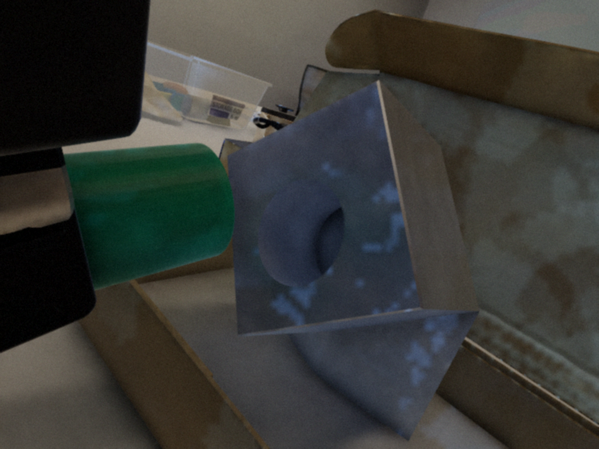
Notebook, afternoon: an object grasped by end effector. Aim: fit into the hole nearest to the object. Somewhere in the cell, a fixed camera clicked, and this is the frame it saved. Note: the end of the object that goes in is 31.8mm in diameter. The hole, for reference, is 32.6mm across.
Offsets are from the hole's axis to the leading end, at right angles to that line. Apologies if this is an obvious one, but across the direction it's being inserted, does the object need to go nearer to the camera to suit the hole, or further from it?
nearer
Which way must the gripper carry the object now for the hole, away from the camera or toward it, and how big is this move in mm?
Toward the camera, 17 mm.
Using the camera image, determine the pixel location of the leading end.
(205, 200)
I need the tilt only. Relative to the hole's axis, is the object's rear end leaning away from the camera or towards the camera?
away
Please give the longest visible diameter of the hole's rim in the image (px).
109 px
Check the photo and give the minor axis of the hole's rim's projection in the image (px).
84 px
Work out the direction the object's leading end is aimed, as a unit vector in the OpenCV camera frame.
[0.75, -0.20, 0.63]
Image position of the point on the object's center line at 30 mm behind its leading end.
(90, 220)
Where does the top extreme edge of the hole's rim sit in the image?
(312, 179)
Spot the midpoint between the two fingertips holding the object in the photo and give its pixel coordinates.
(12, 280)
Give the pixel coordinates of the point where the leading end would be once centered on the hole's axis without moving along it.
(244, 216)
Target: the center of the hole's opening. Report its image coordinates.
(297, 231)
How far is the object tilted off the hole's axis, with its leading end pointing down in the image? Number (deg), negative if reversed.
-24
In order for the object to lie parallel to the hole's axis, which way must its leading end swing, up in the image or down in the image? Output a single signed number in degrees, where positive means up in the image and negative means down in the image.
-24
